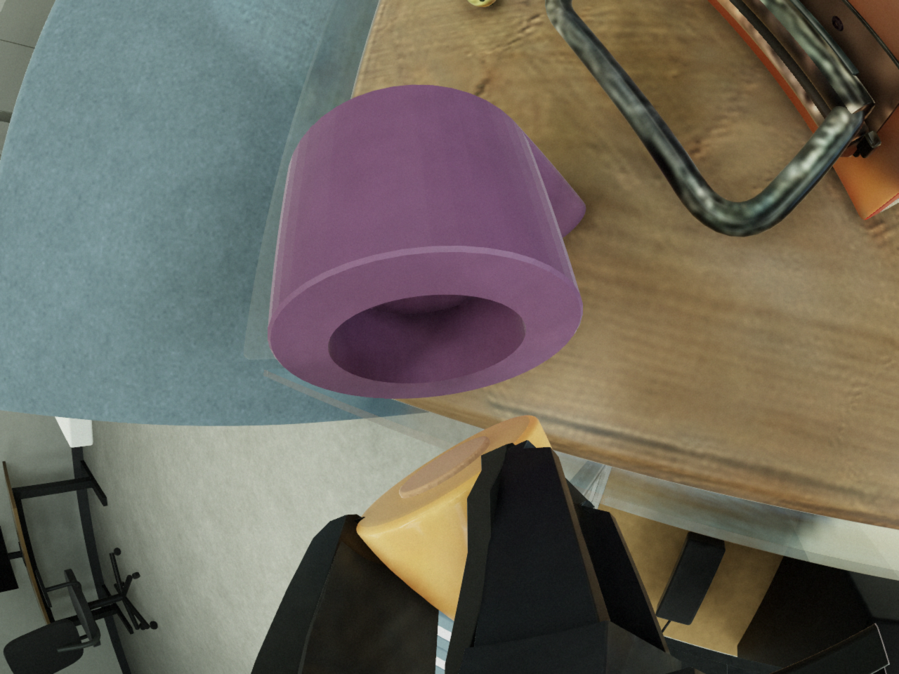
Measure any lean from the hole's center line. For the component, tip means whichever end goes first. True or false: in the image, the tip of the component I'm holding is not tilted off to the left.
False
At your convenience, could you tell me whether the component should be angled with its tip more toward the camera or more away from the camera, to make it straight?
Away
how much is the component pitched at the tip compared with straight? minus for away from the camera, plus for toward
+20.6°
